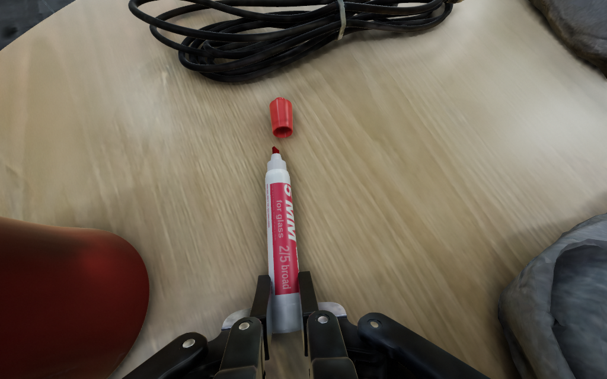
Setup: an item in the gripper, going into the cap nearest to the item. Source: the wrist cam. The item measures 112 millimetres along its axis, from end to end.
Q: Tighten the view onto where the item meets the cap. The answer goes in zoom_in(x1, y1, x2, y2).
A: zoom_in(210, 90, 310, 190)
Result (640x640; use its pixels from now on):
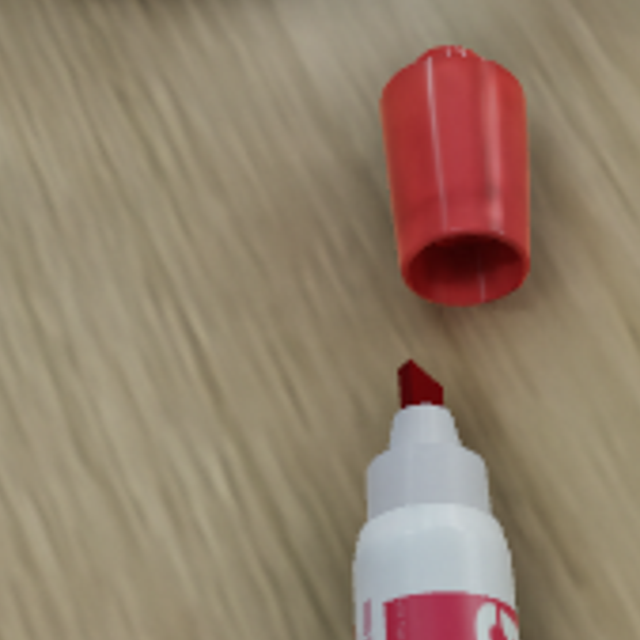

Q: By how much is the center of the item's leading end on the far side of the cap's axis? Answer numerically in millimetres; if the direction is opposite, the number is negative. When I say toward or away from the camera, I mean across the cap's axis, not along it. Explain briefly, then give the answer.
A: Leading end at (413, 366), cap at (465, 270)
Gap along the axis ≈ 13.7 mm
Pushed straight in, it lands at (406, 262)
Its miss has a component of 10.8 px to the near side
Scale that way ≈ 5.2 px/mm
Offset = 10.8 / 5.2 = 2.1 mm
So: -2.1

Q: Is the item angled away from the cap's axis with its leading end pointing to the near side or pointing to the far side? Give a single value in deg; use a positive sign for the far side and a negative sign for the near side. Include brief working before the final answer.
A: If it were straight, the item would be seen about 58° from end-on
It's seen about 58° from end-on
Its tail end leans 58 - 58 = 0°
So: 0

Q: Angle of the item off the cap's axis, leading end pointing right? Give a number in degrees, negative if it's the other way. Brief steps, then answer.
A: Leading end at (413, 366)
20 mm back along its center line: (423, 529)
If it were straight, that would be at (423, 530)
The difference has a component of 0.6 px right
At about 9.55 px/mm, that's 0.6 / 9.55 = 0.1 mm
Its tail end leans asin(0.1 / 20) = 0° that way
So: 0

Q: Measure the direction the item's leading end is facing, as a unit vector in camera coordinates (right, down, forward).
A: [-0.10, -0.92, 0.37]

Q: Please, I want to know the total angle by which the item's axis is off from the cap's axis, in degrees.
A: 1°

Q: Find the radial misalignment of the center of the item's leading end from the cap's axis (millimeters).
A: 6.9 mm
